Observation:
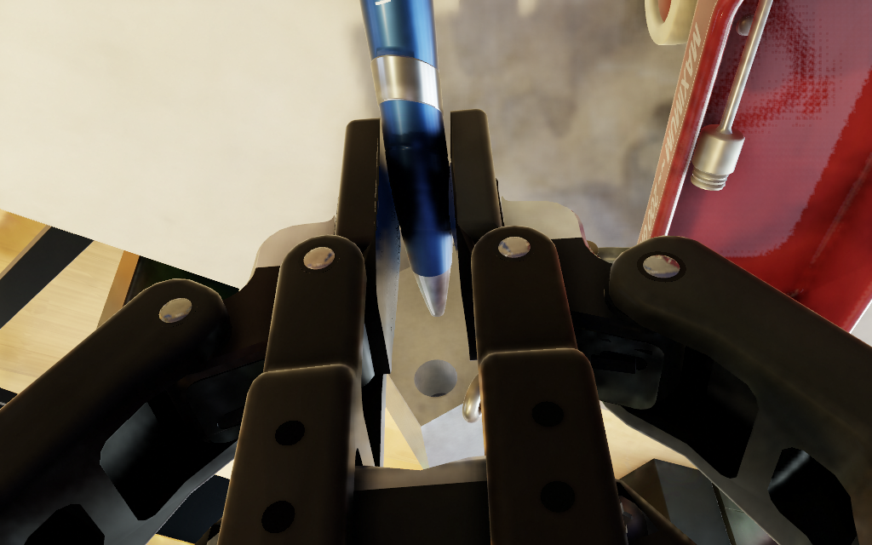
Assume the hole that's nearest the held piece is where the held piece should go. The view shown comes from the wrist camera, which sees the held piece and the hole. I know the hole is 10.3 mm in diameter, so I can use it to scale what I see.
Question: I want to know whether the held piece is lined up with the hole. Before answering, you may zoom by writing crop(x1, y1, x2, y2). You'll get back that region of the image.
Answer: crop(290, 200, 580, 490)
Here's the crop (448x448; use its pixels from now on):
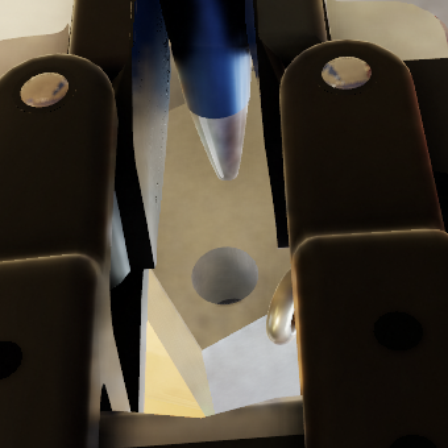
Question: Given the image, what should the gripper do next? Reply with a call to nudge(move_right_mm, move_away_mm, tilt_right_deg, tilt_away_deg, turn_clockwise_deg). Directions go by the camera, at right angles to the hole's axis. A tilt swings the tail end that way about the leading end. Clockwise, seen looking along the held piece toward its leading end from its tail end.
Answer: nudge(-2.6, -3.5, 0, -6, 0)
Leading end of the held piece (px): (227,174)
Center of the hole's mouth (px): (224,275)
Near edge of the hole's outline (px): (229,304)
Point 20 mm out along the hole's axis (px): (212,197)
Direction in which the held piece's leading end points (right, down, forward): [0.09, 0.72, 0.69]
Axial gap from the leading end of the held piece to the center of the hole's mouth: 20 mm
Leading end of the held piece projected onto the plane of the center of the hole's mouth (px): (238,253)
